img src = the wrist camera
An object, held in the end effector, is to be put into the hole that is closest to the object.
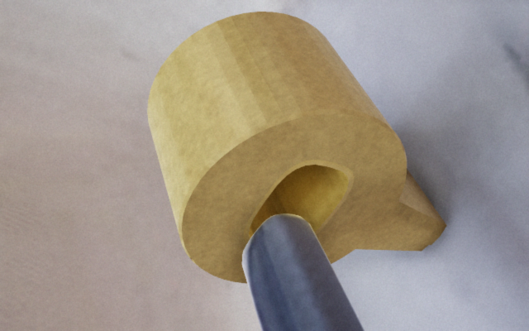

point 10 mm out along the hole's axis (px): (322, 258)
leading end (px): (269, 228)
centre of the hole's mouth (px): (298, 208)
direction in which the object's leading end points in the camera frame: [-0.31, -0.71, 0.64]
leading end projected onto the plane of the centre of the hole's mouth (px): (266, 221)
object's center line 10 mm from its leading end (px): (291, 283)
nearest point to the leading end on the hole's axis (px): (301, 215)
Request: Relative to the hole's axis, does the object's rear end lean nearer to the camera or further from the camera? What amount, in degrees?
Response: 4° further
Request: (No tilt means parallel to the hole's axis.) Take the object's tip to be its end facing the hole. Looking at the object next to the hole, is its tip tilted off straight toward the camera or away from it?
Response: Its tip is tilted off toward the camera.
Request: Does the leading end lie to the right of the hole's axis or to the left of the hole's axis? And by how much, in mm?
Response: 5.4 mm left
